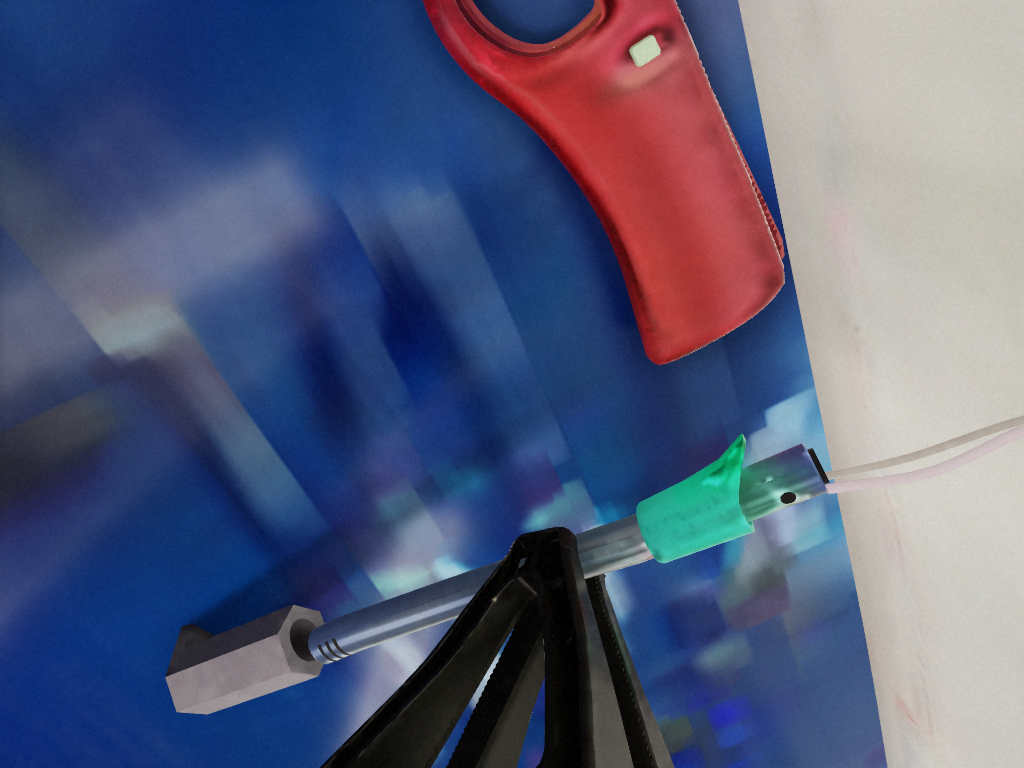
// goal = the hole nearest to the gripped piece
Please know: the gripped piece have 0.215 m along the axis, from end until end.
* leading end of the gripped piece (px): (319, 646)

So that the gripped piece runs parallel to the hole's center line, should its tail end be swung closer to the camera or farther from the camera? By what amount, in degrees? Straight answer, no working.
0°
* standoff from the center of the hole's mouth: 0.80 cm
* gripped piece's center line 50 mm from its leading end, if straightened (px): (473, 590)

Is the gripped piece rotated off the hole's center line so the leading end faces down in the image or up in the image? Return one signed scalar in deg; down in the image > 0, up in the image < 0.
0
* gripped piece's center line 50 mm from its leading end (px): (474, 590)
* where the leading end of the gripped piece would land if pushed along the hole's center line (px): (297, 654)

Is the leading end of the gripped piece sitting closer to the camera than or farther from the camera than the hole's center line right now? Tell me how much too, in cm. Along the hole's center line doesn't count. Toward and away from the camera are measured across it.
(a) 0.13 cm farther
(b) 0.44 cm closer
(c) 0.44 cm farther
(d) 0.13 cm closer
b

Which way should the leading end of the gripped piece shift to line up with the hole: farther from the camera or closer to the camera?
farther
